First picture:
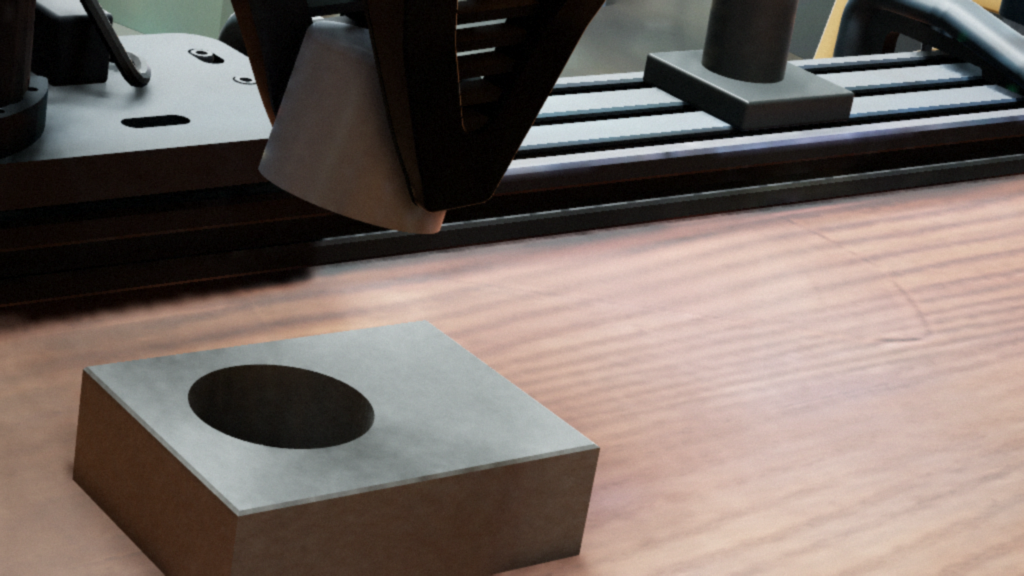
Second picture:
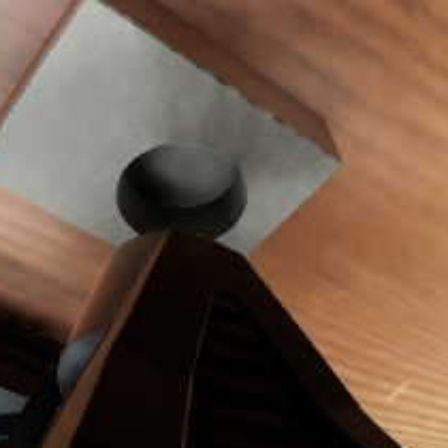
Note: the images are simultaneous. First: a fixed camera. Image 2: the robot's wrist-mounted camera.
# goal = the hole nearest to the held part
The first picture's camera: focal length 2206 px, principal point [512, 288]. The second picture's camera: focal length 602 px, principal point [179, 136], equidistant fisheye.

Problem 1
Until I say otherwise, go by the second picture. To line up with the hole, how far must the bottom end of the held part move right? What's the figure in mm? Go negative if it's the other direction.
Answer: +1

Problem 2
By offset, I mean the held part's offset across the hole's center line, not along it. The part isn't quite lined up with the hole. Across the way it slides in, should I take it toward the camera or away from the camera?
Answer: away

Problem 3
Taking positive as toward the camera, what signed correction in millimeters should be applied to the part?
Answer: -7 mm

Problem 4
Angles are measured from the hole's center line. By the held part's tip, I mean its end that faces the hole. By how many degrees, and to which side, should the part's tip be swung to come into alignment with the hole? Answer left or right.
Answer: 12 degrees, left

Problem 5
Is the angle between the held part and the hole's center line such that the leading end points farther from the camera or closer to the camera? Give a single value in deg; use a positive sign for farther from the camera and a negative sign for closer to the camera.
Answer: +8

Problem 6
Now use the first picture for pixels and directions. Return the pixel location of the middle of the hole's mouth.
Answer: [281, 405]

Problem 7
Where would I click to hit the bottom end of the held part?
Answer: [349, 197]

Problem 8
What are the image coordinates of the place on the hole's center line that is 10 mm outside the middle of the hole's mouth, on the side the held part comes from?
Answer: [288, 353]

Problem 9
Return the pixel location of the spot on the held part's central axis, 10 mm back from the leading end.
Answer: [369, 142]

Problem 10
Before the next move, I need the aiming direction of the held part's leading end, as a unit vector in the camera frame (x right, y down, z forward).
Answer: [-0.33, 0.92, 0.20]

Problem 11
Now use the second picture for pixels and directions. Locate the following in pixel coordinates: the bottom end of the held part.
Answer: [181, 301]

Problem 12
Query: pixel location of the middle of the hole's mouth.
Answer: [181, 198]

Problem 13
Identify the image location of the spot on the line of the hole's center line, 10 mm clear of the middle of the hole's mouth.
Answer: [182, 224]

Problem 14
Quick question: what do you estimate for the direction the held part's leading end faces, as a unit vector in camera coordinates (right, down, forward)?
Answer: [0.20, -0.41, 0.89]

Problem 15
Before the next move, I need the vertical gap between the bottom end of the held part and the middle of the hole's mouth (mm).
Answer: 41

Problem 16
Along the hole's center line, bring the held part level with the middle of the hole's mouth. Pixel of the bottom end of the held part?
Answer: [179, 175]

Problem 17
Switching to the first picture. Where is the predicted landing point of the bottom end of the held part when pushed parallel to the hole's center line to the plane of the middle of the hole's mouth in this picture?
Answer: [319, 414]

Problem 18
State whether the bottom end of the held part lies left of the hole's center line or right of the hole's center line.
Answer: right

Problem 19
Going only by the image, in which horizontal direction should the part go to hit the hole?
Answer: Leftward

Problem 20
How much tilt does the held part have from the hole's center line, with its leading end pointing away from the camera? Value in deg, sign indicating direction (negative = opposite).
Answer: -9

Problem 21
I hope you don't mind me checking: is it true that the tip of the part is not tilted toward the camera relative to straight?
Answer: No
